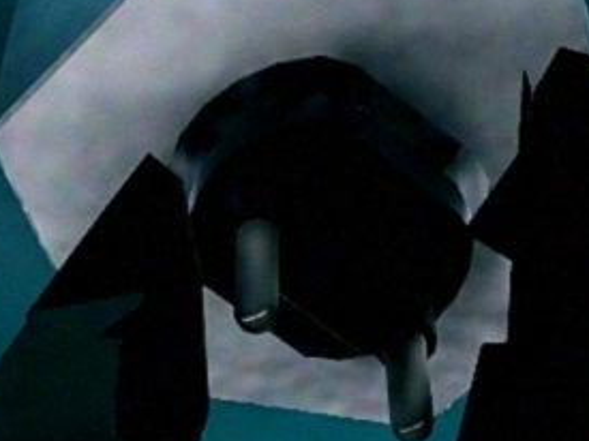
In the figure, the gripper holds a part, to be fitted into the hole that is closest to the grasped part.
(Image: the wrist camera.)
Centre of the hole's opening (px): (326,193)
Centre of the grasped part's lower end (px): (329,212)
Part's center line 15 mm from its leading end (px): (332,296)
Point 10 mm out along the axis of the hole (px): (328,252)
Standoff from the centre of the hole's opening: 3.3 mm
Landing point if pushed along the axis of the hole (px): (328,193)
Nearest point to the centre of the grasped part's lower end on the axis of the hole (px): (327,211)
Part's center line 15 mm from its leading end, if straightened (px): (332,306)
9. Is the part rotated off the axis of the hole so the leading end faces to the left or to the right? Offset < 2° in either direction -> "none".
none
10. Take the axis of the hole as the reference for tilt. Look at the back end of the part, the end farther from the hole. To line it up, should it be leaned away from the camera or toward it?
Away
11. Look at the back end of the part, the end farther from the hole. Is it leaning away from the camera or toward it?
Toward it
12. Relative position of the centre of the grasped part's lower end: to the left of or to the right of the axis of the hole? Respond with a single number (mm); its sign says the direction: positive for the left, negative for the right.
-0.2
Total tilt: 5°
